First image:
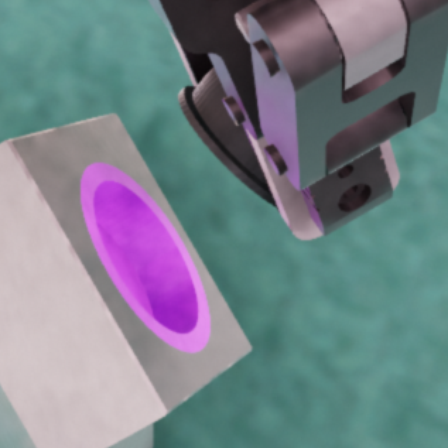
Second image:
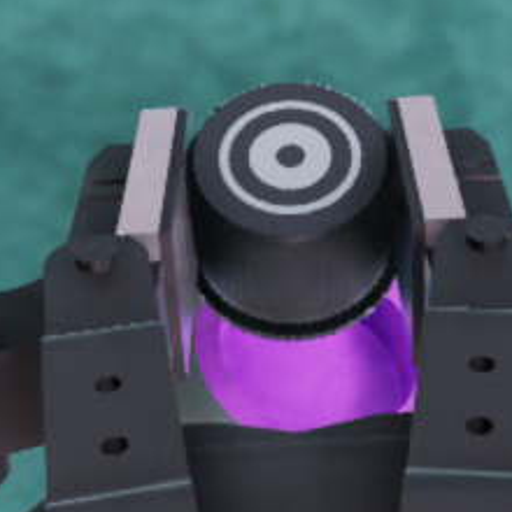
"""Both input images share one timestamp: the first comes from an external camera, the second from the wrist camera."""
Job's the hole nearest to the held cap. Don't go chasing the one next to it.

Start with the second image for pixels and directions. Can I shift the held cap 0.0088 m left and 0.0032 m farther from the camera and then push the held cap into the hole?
Not yet. That move goes the wrong way. Swing the held cap's rear end 11° right and 9° farther from the camera, pivoting on its leading end. Shift the held cap 0.0088 m right and 0.0032 m farther from the camera. Then push it straight in.
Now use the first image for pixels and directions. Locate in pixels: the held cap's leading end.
(240, 152)
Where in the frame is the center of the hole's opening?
(147, 256)
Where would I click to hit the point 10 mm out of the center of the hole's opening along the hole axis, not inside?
(190, 231)
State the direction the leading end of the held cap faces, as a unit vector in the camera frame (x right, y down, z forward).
[-0.67, 0.67, 0.31]
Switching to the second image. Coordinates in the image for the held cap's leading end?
(294, 247)
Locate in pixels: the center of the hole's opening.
(320, 346)
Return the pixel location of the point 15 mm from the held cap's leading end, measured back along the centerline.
(291, 187)
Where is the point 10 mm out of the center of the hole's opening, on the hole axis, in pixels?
(334, 309)
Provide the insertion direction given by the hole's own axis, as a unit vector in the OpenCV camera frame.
[-0.23, 0.67, 0.70]
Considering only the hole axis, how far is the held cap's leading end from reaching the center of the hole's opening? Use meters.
0.0247 m
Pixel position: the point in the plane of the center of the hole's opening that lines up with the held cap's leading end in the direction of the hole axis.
(263, 344)
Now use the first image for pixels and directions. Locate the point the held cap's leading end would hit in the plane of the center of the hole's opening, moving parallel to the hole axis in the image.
(134, 216)
